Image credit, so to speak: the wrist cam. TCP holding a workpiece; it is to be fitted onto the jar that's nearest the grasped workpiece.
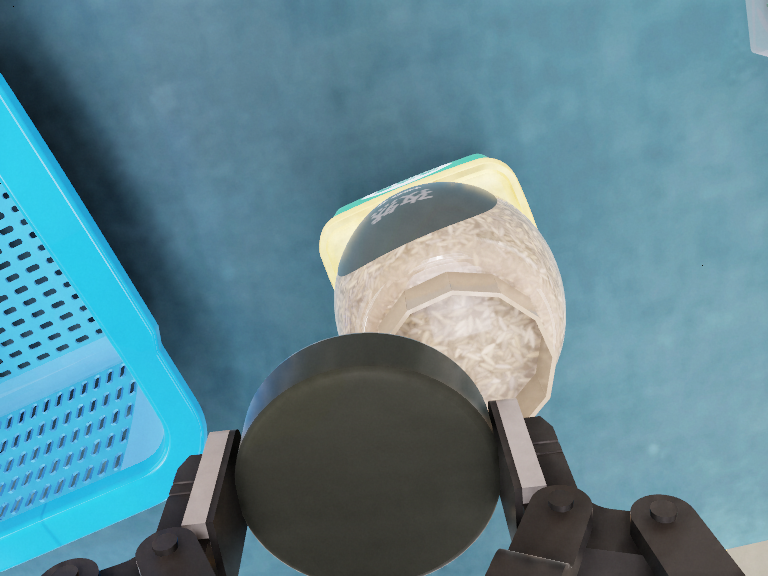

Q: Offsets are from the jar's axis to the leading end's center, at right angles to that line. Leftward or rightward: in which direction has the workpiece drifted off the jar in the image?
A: Leftward
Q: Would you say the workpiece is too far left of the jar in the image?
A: Yes
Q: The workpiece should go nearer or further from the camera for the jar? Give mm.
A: Further, 9.6 mm.
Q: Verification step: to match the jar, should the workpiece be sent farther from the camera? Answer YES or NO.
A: YES
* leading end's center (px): [367, 439]
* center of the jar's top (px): [466, 373]
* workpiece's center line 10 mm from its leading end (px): [368, 462]
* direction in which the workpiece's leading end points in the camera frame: [-0.03, -0.40, 0.91]
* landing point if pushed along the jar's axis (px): [365, 359]
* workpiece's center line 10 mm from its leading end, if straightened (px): [368, 461]
